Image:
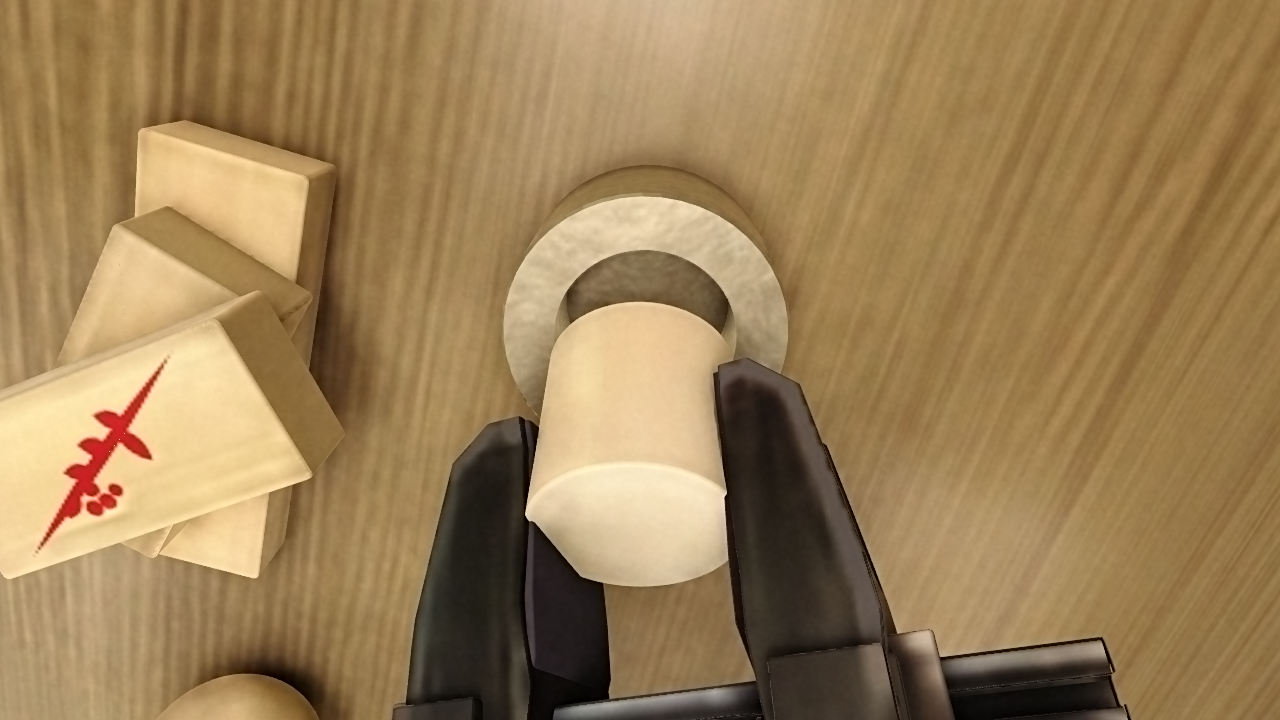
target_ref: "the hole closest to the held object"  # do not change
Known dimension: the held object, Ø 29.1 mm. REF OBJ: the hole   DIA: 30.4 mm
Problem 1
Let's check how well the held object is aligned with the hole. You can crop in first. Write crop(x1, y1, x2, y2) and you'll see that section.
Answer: crop(440, 180, 840, 580)
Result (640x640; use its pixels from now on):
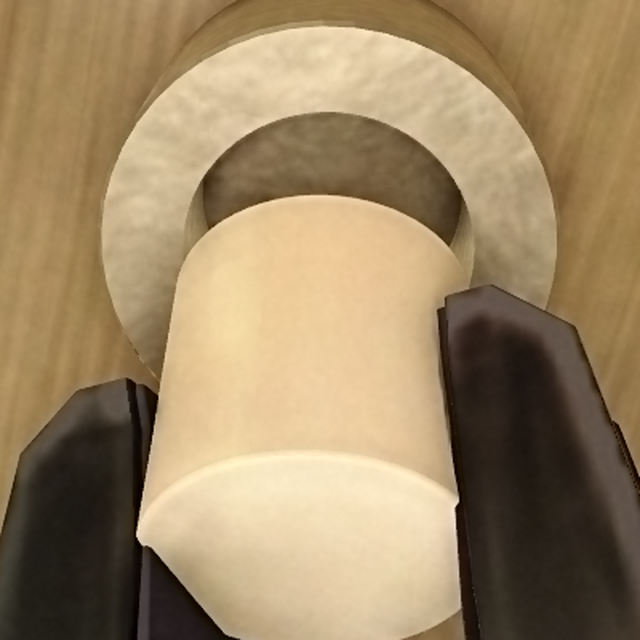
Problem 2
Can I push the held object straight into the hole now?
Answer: Not yet. Swing the held object's tail end 22 degrees closer to the camera, pivoting on its leading end. Move the held object 0.0022 m closer to the camera. Then slide it straight in.
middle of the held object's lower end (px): (323, 304)
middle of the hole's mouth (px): (328, 254)
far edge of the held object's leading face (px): (315, 399)
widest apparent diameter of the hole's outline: 292 px
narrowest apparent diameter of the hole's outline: 270 px
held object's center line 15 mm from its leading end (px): (317, 423)
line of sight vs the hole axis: 21 degrees
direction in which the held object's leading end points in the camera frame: [0.03, -0.71, 0.71]
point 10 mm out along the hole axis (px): (325, 291)
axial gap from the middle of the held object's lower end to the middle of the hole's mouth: 0.0083 m
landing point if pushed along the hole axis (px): (325, 273)
